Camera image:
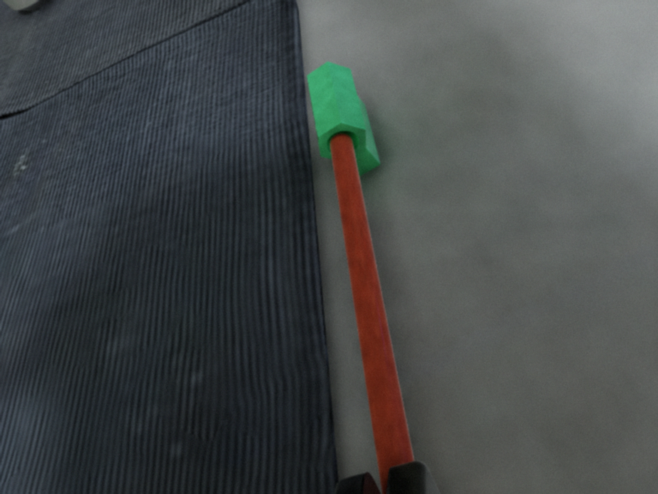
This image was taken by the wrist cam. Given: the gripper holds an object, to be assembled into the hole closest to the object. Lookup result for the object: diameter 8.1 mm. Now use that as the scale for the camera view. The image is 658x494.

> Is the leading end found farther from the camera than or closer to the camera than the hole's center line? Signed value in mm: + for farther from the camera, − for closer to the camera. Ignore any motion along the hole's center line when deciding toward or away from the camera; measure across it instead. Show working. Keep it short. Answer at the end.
Leading end at [340, 142], hole at [342, 143]
Gap along the axis ≈ 1.1 mm
Pushed straight in, it lands at [340, 139]
Its miss has a component of 3.9 px closer to the camera
Scale that way ≈ 2.06 px/mm
Offset = 3.9 / 2.06 = 1.9 mm
Final answer: -1.9
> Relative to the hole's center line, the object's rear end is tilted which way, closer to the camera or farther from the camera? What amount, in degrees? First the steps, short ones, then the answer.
Leading end at [340, 142]
50 mm back along its center line: [359, 247]
If it were straight, that would be at [365, 255]
The difference has a component of 8.7 px closer to the camera
At about 1.92 px/mm, that's 8.7 / 1.92 = 4.5 mm
Its rear end leans asin(4.5 / 50) = 5° that way, so its leading end points farther from the camera
Final answer: Closer, 5°
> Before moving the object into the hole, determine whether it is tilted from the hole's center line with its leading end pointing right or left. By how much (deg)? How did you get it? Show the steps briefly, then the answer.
Leading end at [340, 142]
50 mm back along its center line: [359, 247]
If it were straight, that would be at [365, 255]
The difference has a component of 4.2 px left
At about 3.35 px/mm, that's 4.2 / 3.35 = 1.3 mm
Its rear end leans asin(1.3 / 50) = 1° that way, so its leading end points right
Final answer: Right, 1°
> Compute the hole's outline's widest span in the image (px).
33 px
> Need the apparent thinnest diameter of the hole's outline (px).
24 px
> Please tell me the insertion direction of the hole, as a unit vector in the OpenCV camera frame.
[-0.13, -0.80, 0.59]
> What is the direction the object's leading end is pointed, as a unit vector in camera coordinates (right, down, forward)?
[-0.09, -0.75, 0.66]
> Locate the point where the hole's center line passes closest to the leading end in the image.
[343, 145]
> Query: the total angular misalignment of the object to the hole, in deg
5°
